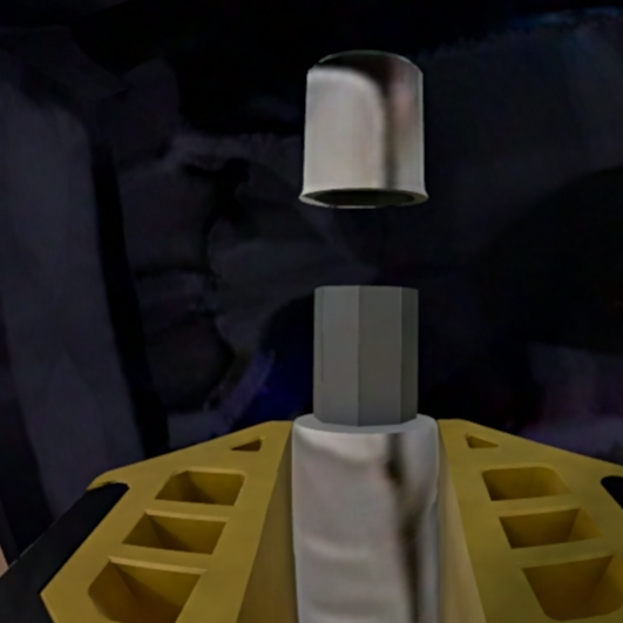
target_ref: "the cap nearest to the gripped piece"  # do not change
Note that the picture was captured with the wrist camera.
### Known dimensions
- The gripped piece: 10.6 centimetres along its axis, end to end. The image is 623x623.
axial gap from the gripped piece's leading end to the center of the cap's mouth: 16.3 mm
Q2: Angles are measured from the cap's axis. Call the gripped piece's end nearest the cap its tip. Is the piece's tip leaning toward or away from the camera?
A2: It's leaning away from the camera.
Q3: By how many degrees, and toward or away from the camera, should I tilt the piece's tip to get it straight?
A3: 4 degrees, toward the camera.
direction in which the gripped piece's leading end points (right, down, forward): [0.00, -0.99, 0.17]
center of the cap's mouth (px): (364, 199)
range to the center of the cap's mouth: 10.1 cm
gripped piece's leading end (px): (366, 288)
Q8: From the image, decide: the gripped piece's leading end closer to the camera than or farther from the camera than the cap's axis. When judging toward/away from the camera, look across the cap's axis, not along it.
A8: closer
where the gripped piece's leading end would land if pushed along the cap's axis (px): (366, 192)
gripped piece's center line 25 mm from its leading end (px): (366, 436)
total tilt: 5 deg
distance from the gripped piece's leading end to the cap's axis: 7.1 mm
